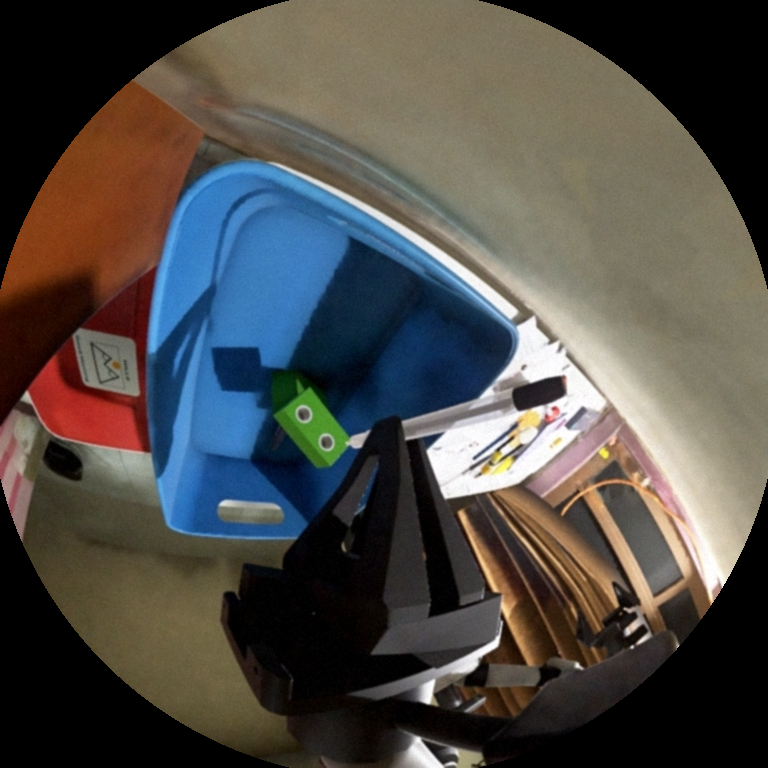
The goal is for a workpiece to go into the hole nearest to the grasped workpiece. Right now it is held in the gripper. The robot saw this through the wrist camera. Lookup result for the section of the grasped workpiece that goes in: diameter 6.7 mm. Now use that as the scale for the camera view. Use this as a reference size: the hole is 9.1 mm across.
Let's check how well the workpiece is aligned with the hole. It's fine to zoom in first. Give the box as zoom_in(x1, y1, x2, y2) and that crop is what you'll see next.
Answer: zoom_in(280, 410, 380, 510)
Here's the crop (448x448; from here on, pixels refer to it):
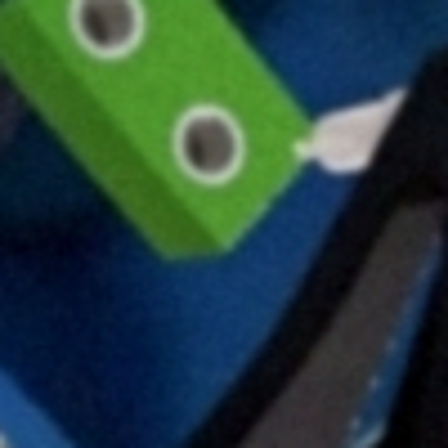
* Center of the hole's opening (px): [209, 144]
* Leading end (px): [297, 151]
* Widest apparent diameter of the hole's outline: 63 px
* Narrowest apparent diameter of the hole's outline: 54 px
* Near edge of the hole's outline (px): [182, 150]
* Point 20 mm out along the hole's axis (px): [282, 125]
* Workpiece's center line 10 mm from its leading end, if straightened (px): [343, 140]
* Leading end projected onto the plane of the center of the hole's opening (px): [193, 174]

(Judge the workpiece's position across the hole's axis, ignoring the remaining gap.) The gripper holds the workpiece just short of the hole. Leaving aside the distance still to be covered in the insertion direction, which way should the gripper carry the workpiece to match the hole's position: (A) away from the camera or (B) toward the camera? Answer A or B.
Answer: A

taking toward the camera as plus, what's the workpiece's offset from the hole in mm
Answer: +3.7 mm

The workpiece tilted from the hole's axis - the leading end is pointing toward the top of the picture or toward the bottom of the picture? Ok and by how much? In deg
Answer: 0°
